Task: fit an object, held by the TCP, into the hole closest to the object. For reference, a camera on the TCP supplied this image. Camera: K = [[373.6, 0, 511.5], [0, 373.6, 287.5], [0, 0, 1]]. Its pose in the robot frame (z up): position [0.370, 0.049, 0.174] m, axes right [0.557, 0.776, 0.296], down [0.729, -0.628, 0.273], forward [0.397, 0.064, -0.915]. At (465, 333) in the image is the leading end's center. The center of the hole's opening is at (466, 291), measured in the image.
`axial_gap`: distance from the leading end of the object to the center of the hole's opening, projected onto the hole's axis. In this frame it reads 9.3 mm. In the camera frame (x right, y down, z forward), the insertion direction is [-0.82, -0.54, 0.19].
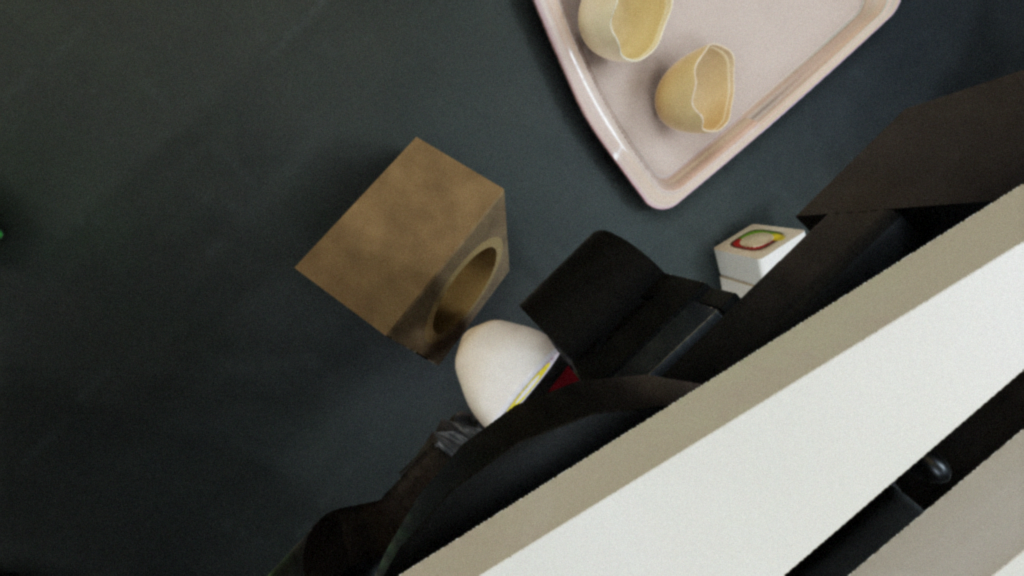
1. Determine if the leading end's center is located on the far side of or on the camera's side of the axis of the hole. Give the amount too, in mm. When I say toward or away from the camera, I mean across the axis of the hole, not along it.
Camera's side, 0.4 mm

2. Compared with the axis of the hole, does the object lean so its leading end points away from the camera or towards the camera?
Away

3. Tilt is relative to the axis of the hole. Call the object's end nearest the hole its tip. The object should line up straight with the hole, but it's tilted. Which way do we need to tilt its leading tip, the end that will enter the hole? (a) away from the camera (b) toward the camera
b
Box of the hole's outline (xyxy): [433, 247, 496, 333]
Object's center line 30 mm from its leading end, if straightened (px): (530, 379)

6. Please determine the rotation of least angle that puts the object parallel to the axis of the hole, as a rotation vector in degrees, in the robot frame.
[-5, 4, 4]
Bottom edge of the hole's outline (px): (436, 333)

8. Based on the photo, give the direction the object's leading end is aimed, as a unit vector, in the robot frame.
[-0.74, -0.18, -0.65]
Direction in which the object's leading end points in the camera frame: [-0.74, -0.61, 0.28]
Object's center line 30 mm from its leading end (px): (524, 386)
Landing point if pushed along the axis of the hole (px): (446, 319)

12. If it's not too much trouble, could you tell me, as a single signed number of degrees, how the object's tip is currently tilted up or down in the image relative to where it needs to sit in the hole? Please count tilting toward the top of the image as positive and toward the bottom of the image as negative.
+6°

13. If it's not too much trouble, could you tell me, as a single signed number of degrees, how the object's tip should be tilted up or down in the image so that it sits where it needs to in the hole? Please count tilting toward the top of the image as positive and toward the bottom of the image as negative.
-6°
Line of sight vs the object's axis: 73°

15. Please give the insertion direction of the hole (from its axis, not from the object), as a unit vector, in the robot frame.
[-0.77, -0.29, -0.57]
